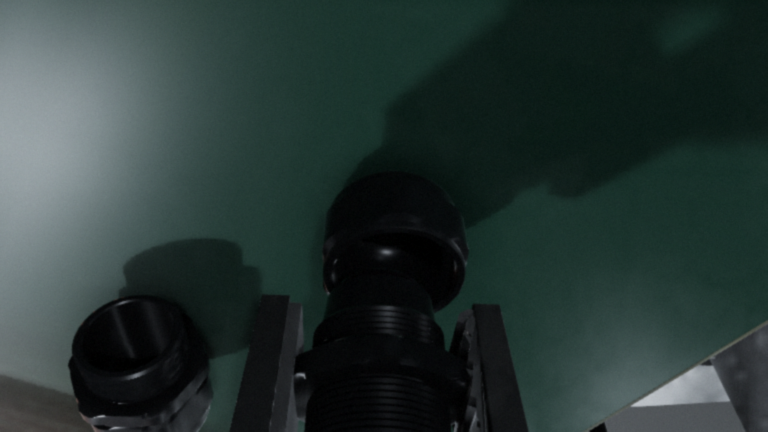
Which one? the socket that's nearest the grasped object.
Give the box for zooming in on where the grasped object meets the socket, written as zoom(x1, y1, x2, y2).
zoom(200, 142, 490, 432)
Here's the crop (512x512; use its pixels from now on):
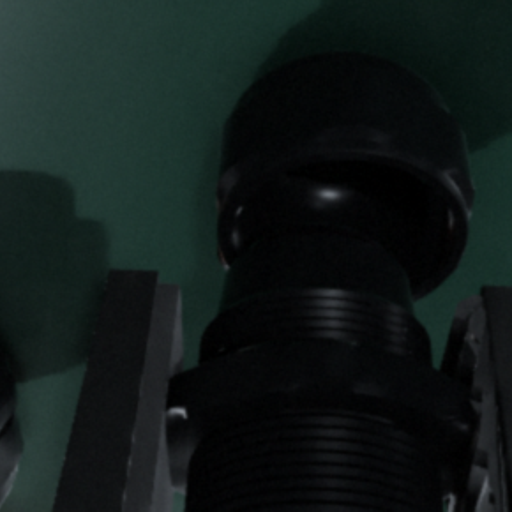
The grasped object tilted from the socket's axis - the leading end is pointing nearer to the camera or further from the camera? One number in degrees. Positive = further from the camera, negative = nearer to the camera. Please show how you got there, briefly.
Leading end at (316, 262)
30 mm back along its center line: (314, 453)
If it were straight, that would be at (318, 439)
The difference has a component of 14.6 px further from the camera
At about 4.18 px/mm, that's 14.6 / 4.18 = 3.5 mm
Its back end leans asin(3.5 / 30) = 7° that way, so its leading end points nearer to the camera
Answer: -7
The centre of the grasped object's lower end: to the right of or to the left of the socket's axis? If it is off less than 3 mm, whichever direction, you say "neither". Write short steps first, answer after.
Leading end at (316, 262), socket at (343, 241)
Gap along the axis ≈ 2.7 mm
Pushed straight in, it lands at (316, 248)
Its miss has a component of 27.1 px to the left
Scale that way ≈ 6.61 px/mm
Offset = 27.1 / 6.61 = 4.1 mm
Answer: Left
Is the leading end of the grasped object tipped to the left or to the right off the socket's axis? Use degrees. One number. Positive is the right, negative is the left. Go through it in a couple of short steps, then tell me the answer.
Leading end at (316, 262)
30 mm back along its center line: (314, 453)
If it were straight, that would be at (318, 439)
The difference has a component of 4.3 px to the left
At about 7.7 px/mm, that's 4.3 / 7.7 = 0.6 mm
Its back end leans asin(0.6 / 30) = 1° that way, so its leading end points to the right
Answer: 1
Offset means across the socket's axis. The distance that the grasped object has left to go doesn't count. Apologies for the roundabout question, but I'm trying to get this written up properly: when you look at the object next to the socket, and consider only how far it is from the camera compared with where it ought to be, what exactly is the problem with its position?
It's too far from the camera
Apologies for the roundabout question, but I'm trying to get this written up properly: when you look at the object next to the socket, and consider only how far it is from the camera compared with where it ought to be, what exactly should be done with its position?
Move it closer to the camera
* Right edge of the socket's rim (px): (453, 239)
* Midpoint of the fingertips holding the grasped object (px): (315, 347)
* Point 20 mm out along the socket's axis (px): (347, 350)
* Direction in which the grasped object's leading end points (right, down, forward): [0.00, -0.75, 0.66]
